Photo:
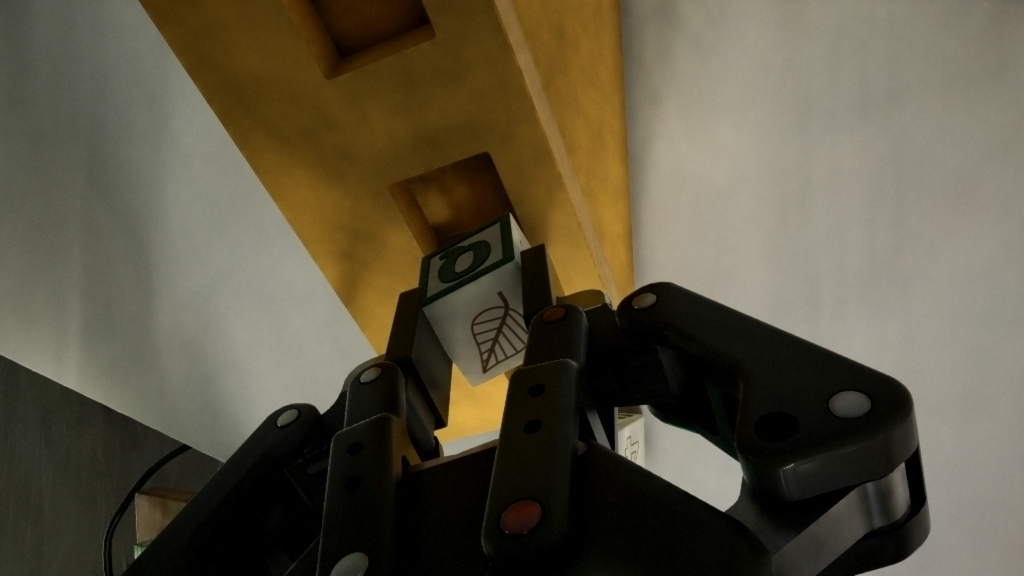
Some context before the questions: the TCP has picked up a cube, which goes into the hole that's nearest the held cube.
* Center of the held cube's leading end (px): (489, 272)
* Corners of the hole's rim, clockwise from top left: (385, 186), (488, 150), (528, 241), (432, 271)
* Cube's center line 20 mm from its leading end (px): (491, 307)
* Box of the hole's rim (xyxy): [385, 150, 528, 271]
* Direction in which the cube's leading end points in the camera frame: [-0.05, -0.50, 0.86]
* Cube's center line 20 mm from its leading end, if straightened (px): (485, 314)
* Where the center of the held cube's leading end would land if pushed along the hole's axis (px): (492, 247)
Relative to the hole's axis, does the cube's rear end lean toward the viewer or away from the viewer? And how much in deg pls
7 deg toward
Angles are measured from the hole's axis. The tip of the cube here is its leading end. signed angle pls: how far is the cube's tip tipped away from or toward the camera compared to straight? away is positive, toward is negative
+7°
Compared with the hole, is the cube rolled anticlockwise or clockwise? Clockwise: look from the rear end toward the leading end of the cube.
Anticlockwise
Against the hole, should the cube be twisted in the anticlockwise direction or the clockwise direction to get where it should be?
clockwise
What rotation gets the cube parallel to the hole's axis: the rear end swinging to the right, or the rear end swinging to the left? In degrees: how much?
4 deg left
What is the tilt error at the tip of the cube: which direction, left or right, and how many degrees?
Left, 4°
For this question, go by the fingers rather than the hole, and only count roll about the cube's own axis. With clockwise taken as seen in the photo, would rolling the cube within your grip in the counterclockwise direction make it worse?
Yes
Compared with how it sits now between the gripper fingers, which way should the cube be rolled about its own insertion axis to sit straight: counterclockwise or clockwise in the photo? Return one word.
clockwise
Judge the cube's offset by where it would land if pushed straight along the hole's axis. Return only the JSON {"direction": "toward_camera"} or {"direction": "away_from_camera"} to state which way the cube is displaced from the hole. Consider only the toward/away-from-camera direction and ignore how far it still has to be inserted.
{"direction": "away_from_camera"}
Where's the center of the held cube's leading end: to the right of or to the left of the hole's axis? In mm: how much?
11.6 mm right
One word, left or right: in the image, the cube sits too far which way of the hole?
right
